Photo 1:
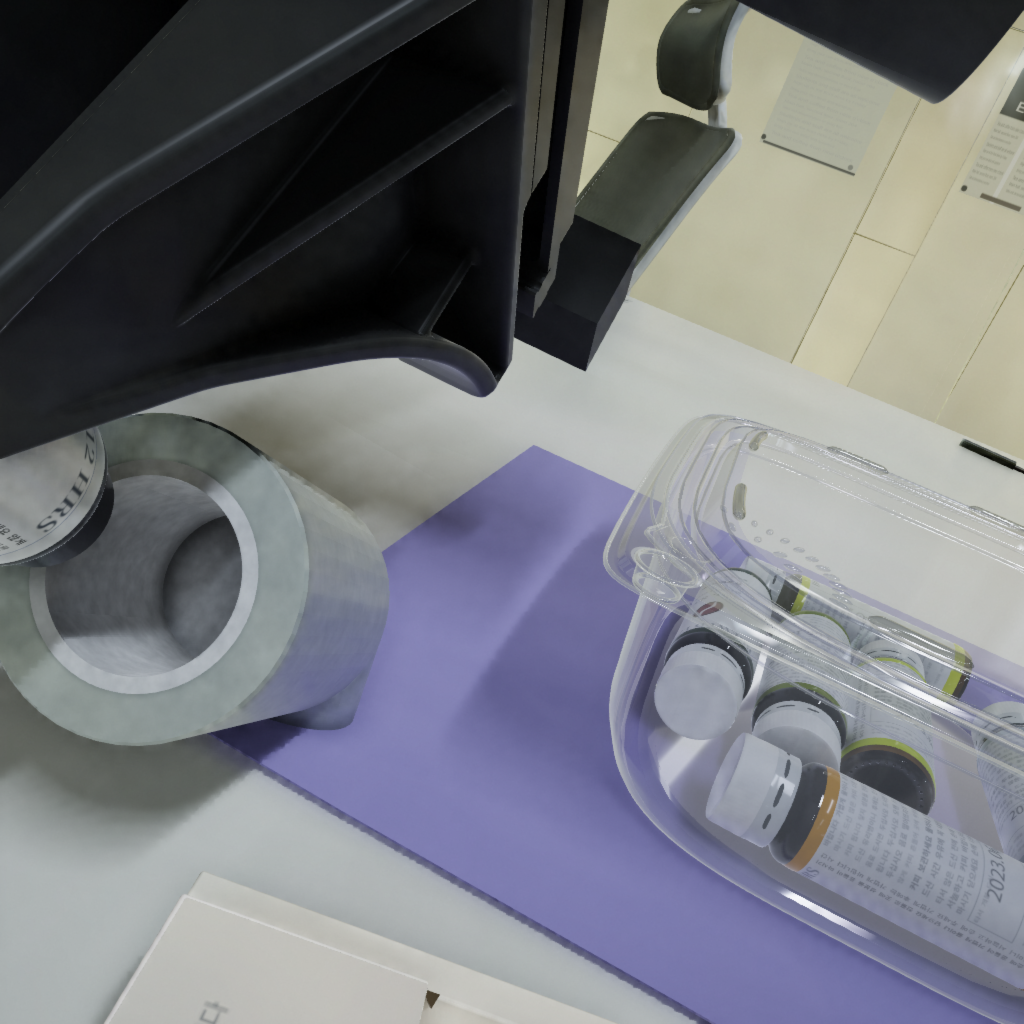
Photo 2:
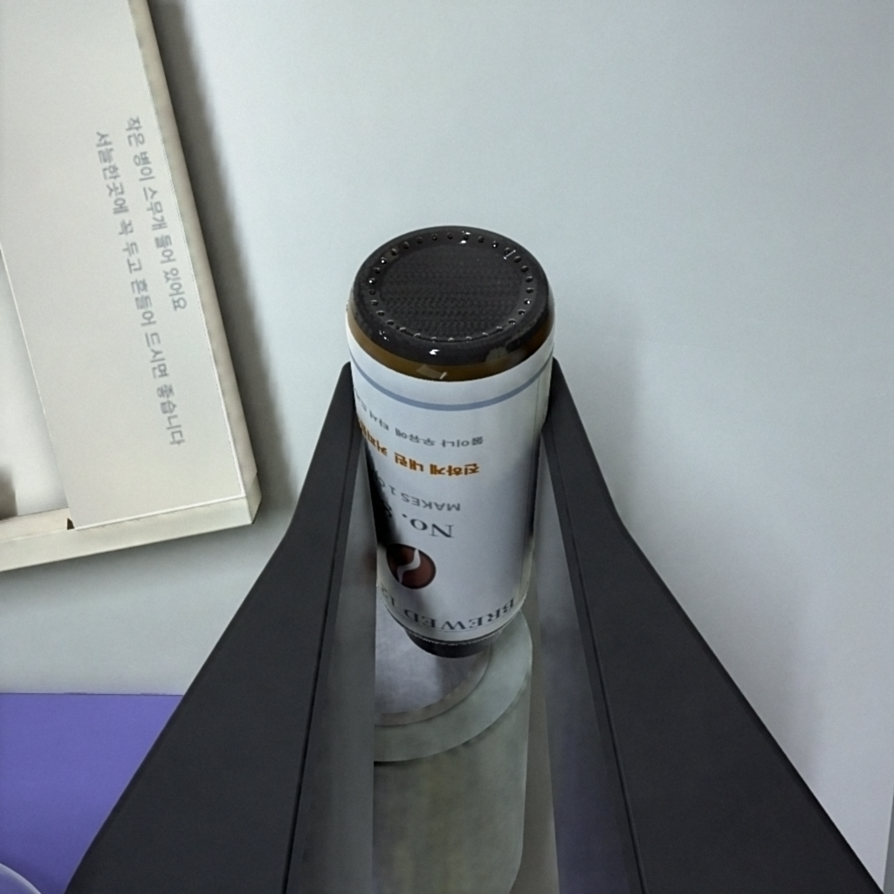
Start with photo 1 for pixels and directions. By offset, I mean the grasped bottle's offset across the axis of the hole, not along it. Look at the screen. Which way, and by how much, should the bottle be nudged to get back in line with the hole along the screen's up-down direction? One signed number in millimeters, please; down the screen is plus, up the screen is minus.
+6.5 mm
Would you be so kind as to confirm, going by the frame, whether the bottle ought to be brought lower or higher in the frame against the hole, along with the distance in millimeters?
Lower, 6.5 mm
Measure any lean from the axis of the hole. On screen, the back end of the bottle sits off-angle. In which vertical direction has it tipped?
Up
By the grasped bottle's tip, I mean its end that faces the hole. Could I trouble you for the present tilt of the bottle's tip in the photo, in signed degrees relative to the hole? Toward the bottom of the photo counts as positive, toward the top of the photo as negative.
+13°
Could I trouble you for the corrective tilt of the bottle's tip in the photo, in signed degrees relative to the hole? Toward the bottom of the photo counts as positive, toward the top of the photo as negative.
-13°
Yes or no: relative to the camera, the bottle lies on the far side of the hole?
Yes
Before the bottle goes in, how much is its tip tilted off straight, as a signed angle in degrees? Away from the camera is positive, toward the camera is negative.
+3°
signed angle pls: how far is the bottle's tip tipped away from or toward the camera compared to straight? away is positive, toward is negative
+3°
